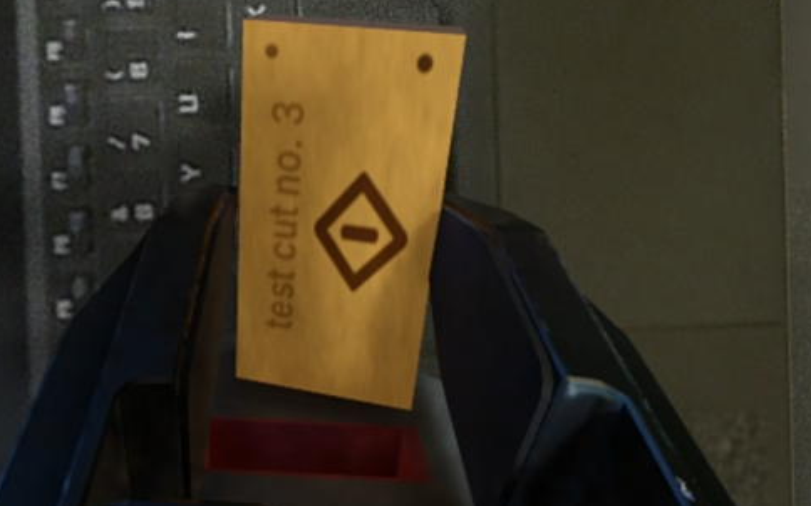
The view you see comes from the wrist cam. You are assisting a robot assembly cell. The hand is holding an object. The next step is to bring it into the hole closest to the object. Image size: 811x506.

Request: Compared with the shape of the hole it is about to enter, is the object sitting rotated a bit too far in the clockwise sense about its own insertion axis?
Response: Yes
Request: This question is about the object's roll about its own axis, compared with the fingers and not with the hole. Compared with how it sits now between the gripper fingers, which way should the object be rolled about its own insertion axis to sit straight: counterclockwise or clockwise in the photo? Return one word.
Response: counterclockwise
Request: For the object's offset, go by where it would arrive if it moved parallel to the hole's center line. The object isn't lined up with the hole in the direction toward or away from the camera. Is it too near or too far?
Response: Too far
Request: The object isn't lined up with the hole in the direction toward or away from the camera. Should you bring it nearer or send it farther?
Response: Nearer
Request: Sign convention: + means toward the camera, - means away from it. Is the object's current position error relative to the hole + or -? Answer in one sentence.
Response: The error is -.
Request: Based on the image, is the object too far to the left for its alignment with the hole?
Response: No
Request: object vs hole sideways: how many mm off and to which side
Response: 2.0 mm, right
